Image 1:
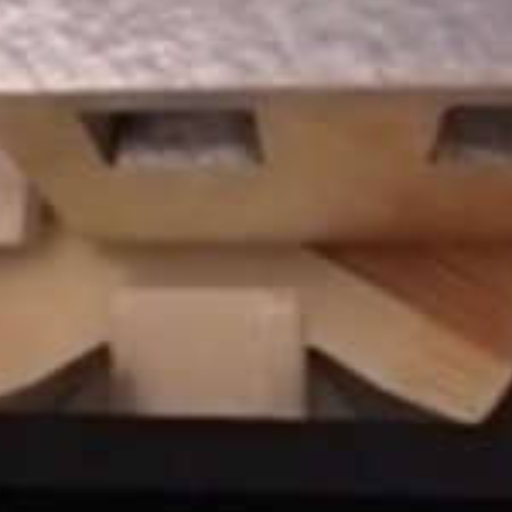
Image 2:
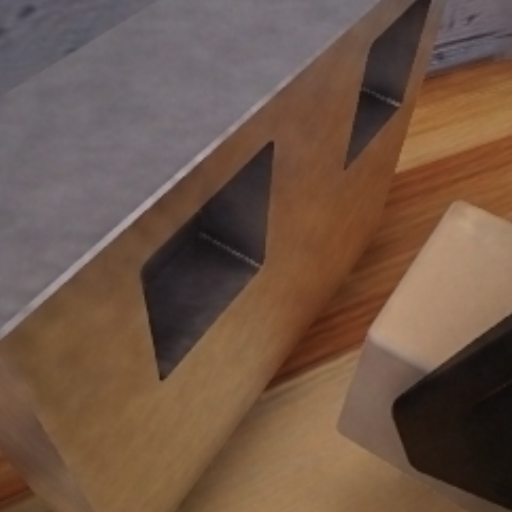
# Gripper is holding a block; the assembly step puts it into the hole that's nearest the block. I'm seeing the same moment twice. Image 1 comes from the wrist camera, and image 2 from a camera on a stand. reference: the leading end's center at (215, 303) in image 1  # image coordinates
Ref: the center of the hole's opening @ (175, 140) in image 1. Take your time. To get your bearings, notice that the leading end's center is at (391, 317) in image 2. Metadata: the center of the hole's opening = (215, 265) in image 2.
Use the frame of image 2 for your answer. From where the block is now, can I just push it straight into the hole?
Not yet. Shift the block 0.0062 m toward the bottom of the picture and 0.0051 m nearer to the camera. Then guide it straight in.
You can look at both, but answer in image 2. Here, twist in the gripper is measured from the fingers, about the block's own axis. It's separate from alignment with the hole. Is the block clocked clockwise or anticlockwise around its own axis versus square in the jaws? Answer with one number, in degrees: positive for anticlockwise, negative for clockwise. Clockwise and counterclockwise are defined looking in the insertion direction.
5.3
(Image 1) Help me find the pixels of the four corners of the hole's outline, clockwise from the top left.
(74, 111), (254, 108), (263, 165), (108, 167)
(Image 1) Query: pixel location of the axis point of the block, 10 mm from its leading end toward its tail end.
(213, 370)
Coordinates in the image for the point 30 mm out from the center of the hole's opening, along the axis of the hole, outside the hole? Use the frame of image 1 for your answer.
(167, 316)
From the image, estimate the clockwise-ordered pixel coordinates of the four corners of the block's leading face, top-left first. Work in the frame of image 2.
(457, 192), (408, 308), (330, 432), (365, 330)
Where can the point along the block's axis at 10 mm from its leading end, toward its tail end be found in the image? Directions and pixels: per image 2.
(450, 348)
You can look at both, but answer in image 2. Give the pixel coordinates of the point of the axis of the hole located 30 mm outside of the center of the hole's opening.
(382, 359)
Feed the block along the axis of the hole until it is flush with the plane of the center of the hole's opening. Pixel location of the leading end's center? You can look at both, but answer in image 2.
(243, 237)
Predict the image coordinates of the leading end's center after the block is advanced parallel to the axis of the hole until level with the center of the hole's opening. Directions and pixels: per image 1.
(218, 141)
